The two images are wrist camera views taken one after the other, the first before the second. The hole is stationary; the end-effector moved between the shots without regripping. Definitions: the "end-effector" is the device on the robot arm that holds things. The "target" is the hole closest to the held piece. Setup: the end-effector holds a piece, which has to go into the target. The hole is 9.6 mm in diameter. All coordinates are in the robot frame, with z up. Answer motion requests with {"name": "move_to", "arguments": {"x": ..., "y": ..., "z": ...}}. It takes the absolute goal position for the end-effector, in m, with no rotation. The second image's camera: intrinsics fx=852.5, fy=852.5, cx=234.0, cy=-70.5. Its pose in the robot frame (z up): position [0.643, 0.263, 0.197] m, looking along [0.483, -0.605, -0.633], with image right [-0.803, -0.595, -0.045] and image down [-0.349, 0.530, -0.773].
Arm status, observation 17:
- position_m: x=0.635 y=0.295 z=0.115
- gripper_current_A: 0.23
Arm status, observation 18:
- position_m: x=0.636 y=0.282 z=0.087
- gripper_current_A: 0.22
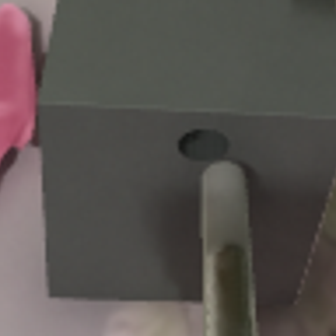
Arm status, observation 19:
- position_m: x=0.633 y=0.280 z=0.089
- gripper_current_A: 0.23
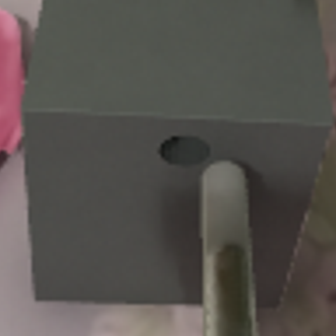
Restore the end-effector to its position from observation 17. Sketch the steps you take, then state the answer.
Now at x=0.633 y=0.280 z=0.089
Move by x=0.002 y=0.015 z=0.026
x: 0.633 + 0.002 = 0.635
y: 0.280 + 0.015 = 0.295
z: 0.089 + 0.026 = 0.115
Final answer: {"name": "move_to", "arguments": {"x": 0.635, "y": 0.295, "z": 0.115}}
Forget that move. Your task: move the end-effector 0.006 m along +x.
{"name": "move_to", "arguments": {"x": 0.639, "y": 0.280, "z": 0.089}}
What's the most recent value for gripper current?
0.23 A
